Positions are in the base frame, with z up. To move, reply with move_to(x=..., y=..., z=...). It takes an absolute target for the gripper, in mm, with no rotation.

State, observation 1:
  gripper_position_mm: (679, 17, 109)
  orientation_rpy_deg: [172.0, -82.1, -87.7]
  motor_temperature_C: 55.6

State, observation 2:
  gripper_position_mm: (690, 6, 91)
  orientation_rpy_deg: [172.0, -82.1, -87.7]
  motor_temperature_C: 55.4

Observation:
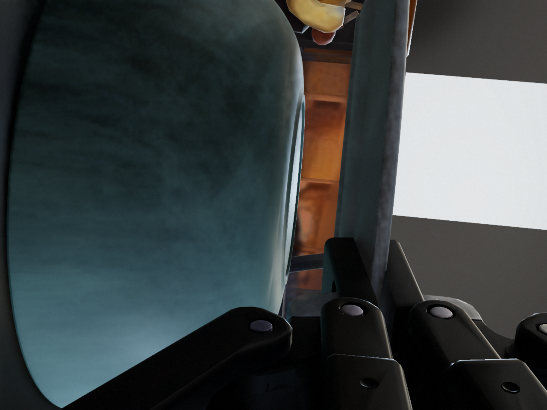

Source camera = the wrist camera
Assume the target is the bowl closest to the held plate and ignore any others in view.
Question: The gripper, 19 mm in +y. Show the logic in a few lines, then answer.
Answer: Now at (690, 6, 91)
Move by (0, 19, 0)
x: 690 + 0 = 690
y: 6 + 19 = 25
z: 91 + 0 = 91
So: move_to(x=690, y=25, z=91)
